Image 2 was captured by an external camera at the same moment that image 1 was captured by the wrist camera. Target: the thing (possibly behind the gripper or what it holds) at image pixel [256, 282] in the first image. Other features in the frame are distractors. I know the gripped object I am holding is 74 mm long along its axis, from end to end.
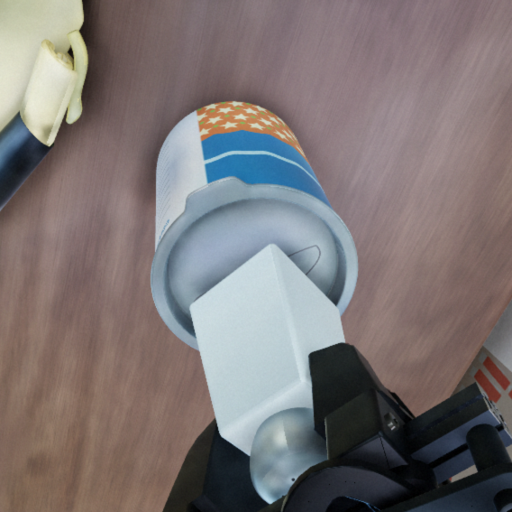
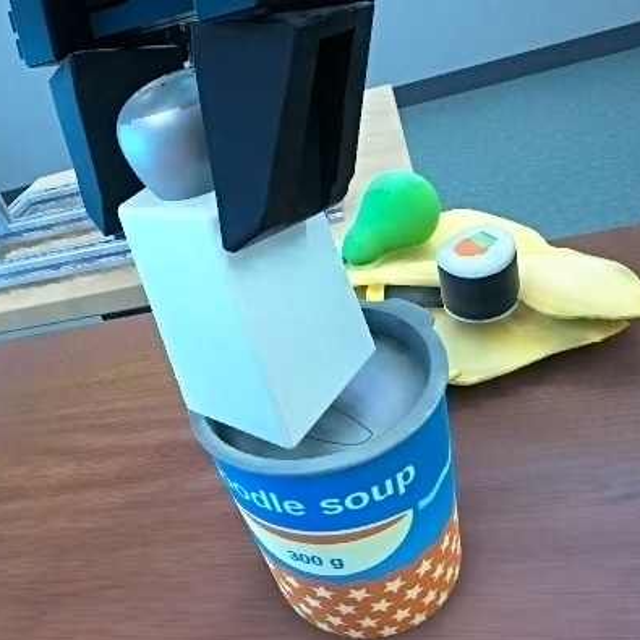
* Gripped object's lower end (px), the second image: (281, 381)
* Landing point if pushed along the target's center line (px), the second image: (283, 387)
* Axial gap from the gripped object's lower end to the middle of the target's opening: 2.3 mm
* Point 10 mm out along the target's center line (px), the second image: (301, 340)
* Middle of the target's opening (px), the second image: (310, 371)
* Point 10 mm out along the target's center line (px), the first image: (259, 300)
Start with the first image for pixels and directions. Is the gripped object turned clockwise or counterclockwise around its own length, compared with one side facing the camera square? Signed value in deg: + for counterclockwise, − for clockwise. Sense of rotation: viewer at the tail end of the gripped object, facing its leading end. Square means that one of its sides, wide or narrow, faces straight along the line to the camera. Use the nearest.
+29
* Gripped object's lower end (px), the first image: (265, 306)
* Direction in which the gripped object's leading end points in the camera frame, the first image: [-0.12, -0.65, 0.75]
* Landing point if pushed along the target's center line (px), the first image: (264, 302)
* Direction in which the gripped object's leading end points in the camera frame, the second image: [0.31, 0.77, 0.56]
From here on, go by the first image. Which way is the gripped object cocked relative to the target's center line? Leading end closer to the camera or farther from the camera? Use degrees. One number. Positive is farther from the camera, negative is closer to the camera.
-2
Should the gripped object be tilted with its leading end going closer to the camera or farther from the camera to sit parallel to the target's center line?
Farther
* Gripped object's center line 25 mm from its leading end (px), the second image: (251, 299)
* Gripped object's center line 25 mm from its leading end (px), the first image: (276, 357)
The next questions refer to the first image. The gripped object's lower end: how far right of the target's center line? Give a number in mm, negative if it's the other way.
+1.2
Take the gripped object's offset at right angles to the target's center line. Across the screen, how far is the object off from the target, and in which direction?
1.2 mm to the right
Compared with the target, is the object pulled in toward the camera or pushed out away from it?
Pushed out
